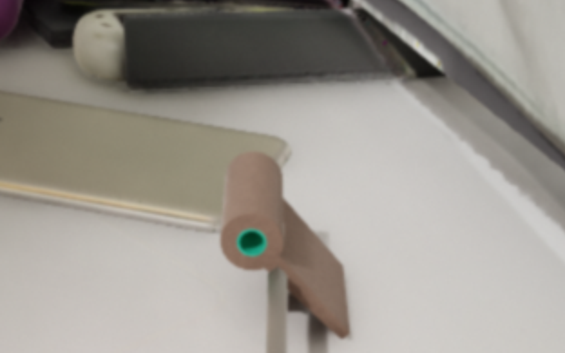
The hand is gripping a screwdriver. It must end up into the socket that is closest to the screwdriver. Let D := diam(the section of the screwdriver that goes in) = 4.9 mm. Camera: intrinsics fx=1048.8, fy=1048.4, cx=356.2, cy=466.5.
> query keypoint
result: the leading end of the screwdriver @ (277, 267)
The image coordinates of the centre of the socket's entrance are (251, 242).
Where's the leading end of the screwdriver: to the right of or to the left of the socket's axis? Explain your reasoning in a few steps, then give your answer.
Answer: Leading end at (277, 267), socket at (251, 242)
Gap along the axis ≈ 1.5 mm
Pushed straight in, it lands at (277, 264)
Its miss has a component of 25.8 px to the right
Scale that way ≈ 3.94 px/mm
Offset = 25.8 / 3.94 = 6.5 mm
Answer: right

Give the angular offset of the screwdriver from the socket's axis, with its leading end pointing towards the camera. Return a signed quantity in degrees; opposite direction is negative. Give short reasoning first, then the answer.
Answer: Leading end at (277, 267)
30 mm back along its center line: (276, 329)
If it were straight, that would be at (277, 329)
The difference has a component of 0.1 px further from the camera
At about 3.67 px/mm, that's 0.1 / 3.67 = 0.0 mm
Its rear end leans asin(0.0 / 30) = 0° that way
Answer: 0

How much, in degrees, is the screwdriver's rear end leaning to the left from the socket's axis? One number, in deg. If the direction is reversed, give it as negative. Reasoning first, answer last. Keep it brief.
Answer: Leading end at (277, 267)
30 mm back along its center line: (276, 329)
If it were straight, that would be at (277, 329)
The difference has a component of 0.9 px to the left
At about 4.29 px/mm, that's 0.9 / 4.29 = 0.2 mm
Its rear end leans asin(0.2 / 30) = 0° that way
Answer: 0

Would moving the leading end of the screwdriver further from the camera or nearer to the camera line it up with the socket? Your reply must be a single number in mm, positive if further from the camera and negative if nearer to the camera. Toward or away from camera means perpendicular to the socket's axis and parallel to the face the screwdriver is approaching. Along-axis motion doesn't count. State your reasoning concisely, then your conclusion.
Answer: Leading end at (277, 267), socket at (251, 242)
Gap along the axis ≈ 1.5 mm
Pushed straight in, it lands at (277, 264)
Its miss has a component of 20.9 px further from the camera
Scale that way ≈ 3.54 px/mm
Offset = 20.9 / 3.54 = 5.9 mm
Answer: -5.9
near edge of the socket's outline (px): (251, 231)
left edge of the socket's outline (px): (239, 242)
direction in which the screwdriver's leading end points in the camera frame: [-0.05, -0.63, 0.77]
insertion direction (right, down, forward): [-0.06, -0.63, 0.77]
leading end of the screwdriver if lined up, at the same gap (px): (251, 245)
